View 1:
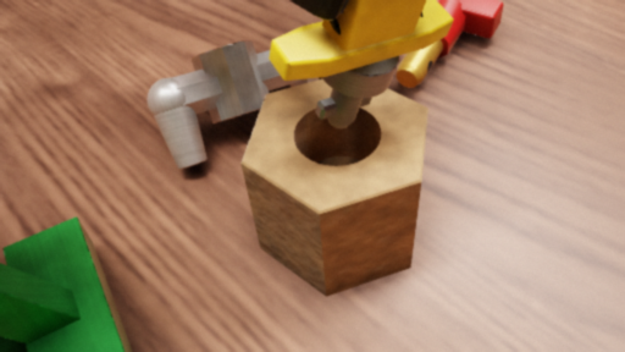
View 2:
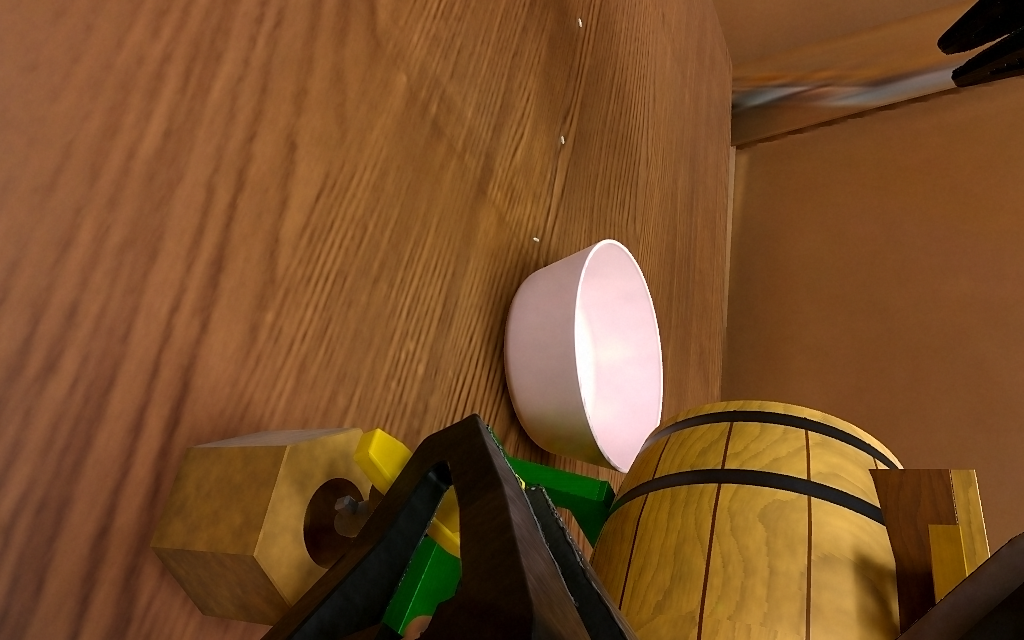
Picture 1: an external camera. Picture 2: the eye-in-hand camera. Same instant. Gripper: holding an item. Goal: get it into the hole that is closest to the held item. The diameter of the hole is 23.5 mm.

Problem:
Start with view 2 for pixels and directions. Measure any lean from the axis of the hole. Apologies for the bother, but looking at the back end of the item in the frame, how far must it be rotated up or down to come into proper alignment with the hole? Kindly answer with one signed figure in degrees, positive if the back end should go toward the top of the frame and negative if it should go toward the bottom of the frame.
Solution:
-14.2°
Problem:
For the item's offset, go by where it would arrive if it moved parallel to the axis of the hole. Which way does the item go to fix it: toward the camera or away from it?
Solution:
Away from the camera, 1 mm.
